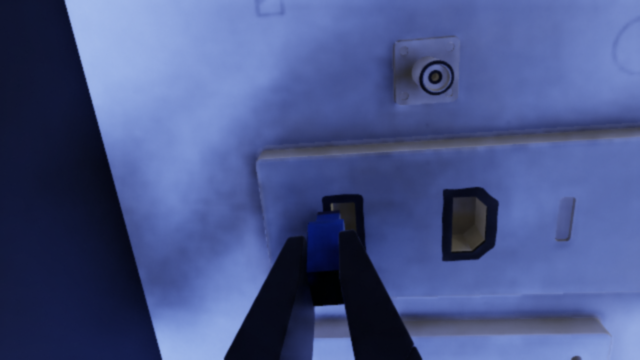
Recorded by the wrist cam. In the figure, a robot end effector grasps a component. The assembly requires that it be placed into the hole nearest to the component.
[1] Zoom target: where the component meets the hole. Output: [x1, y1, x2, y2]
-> [260, 180, 410, 330]
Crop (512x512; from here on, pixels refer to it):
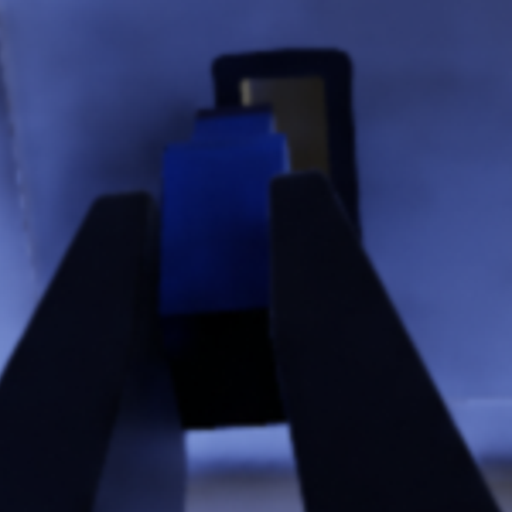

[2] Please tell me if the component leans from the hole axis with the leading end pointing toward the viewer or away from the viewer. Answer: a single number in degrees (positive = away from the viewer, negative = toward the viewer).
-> 1

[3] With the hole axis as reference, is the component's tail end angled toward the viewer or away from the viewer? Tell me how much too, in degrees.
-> 1° toward

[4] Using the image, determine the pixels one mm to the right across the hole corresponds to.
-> 11.2

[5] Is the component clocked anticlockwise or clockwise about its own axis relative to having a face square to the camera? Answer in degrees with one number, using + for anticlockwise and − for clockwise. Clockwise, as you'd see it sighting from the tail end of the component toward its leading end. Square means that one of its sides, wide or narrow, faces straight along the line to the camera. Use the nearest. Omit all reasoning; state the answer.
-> 12

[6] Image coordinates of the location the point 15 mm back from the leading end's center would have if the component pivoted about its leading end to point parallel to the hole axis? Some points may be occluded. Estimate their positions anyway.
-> (239, 293)

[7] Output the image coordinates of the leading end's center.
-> (248, 201)

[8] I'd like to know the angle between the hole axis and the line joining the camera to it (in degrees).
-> 28

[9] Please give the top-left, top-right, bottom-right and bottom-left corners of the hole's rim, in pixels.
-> (238, 79), (324, 75), (336, 269), (254, 272)

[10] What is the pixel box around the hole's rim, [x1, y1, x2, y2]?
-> [238, 75, 336, 272]

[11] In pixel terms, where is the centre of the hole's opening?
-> (288, 176)

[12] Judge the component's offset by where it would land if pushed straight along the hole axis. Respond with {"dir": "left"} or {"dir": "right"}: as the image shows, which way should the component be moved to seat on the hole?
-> {"dir": "right"}

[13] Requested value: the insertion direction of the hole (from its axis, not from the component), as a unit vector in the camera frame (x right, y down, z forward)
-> [0.07, -0.35, 0.93]

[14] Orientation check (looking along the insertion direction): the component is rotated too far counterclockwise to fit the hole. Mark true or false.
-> True

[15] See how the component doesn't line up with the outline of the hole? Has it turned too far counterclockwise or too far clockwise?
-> counterclockwise

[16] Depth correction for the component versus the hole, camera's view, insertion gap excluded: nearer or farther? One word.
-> nearer

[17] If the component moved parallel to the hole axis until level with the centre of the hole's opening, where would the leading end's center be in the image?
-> (249, 184)

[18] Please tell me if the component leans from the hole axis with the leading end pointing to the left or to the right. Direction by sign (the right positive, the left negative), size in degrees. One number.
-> 0

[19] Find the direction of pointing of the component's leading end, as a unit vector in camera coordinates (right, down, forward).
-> [0.07, -0.33, 0.94]

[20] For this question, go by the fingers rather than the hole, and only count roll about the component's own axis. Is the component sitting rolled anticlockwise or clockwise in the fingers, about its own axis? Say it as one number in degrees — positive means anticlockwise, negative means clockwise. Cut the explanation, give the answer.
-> -1

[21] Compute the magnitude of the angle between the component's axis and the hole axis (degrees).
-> 1
